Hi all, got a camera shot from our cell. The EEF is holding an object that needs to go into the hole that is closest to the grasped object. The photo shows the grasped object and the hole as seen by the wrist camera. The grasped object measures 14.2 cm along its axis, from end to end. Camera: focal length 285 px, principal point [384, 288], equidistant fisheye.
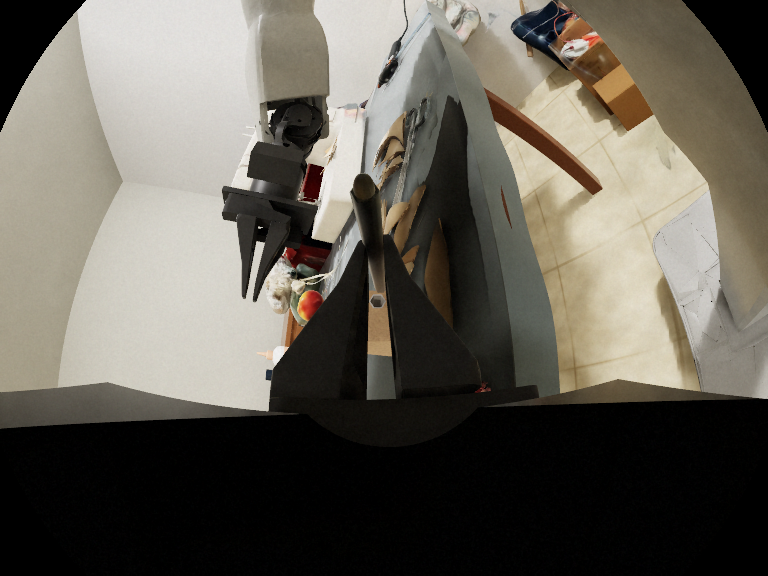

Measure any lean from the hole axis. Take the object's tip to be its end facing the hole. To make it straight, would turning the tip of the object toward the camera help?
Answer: Yes

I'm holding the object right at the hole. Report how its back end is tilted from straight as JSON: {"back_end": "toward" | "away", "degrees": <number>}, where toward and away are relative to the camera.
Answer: {"back_end": "toward", "degrees": 18}

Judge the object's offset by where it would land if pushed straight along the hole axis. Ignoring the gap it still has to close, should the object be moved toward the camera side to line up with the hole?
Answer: No

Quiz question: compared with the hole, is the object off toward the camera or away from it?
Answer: Toward it

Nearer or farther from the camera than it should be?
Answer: nearer

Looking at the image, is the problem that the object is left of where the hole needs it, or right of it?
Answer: It's right of it.

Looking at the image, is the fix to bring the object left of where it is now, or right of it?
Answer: The fix is to bring it left.

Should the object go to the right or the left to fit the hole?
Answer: It should go to the left.

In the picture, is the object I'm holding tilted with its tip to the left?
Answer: No
